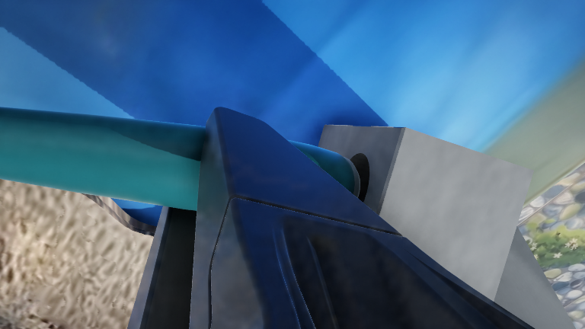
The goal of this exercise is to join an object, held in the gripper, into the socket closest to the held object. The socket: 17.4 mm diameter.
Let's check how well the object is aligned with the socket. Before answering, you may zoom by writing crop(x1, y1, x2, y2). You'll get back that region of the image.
crop(90, 0, 390, 300)
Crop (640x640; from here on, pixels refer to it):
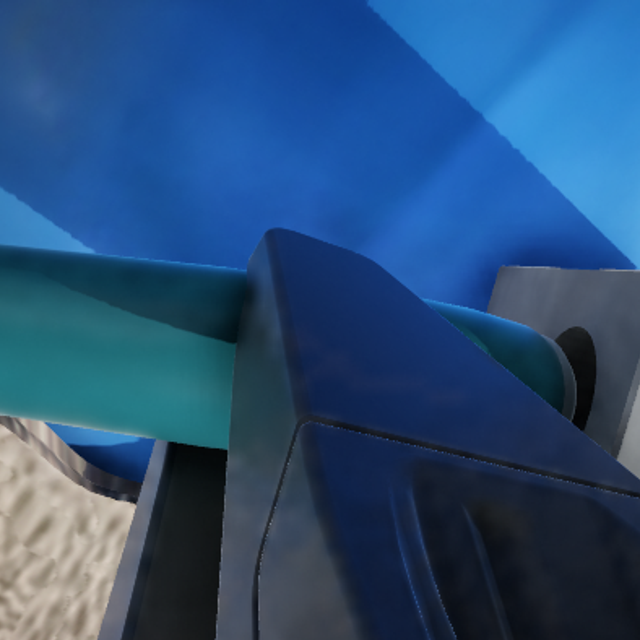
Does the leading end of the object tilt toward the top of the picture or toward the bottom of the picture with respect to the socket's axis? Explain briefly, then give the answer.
Leading end at (541, 399)
50 mm back along its center line: (67, 337)
If it were straight, that would be at (62, 262)
The difference has a component of 64.4 px toward the bottom of the picture
At about 11.74 px/mm, that's 64.4 / 11.74 = 5.5 mm
Its back end leans asin(5.5 / 50) = 6° that way, so its leading end points toward the top of the picture
Answer: up
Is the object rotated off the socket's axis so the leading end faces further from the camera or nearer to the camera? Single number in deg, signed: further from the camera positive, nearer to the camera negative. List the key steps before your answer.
If it were straight, the object would be seen about 68° from end-on
It's seen about 47° from end-on
Its back end leans 68 - 47 = 21° nearer to the camera, so its leading end points further from the camera
Answer: 21
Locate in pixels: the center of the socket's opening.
(555, 404)
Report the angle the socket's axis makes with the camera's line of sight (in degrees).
67 degrees
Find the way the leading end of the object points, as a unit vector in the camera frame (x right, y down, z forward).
[0.80, 0.12, 0.59]
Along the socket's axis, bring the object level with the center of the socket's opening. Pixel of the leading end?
(556, 403)
